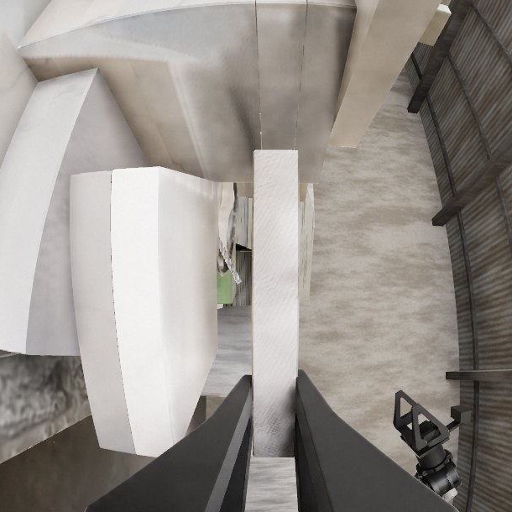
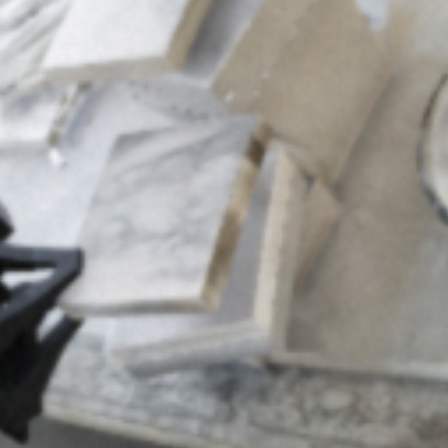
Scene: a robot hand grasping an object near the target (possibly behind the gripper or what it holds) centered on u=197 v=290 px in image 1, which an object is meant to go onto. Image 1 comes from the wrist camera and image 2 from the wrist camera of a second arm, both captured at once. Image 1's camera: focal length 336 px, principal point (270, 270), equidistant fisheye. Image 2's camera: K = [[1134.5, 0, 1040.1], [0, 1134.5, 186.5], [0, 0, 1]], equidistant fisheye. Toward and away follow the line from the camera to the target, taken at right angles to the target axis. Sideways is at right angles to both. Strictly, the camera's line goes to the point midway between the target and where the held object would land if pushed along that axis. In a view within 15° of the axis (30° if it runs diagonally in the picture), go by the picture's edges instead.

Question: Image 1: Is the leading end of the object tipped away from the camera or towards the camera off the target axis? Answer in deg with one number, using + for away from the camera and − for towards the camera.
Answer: 1
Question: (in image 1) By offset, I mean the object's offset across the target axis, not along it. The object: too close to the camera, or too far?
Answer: Too far
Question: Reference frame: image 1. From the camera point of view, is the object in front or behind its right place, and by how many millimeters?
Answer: Behind, 8 mm
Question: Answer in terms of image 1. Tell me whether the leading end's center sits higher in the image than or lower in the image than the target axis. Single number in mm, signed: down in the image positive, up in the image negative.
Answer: 2
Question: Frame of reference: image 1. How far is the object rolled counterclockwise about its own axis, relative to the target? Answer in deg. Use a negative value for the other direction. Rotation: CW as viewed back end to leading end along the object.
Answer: -10
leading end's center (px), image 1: (260, 296)
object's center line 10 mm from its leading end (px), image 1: (282, 296)
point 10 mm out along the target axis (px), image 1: (220, 290)
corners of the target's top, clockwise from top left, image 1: (153, 156), (217, 182), (219, 348), (177, 461)
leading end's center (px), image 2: (169, 224)
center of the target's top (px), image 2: (188, 249)
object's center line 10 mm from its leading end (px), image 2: (157, 213)
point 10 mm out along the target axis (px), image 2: (178, 239)
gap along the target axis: 27 mm
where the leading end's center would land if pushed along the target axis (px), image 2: (198, 253)
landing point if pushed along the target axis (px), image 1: (201, 295)
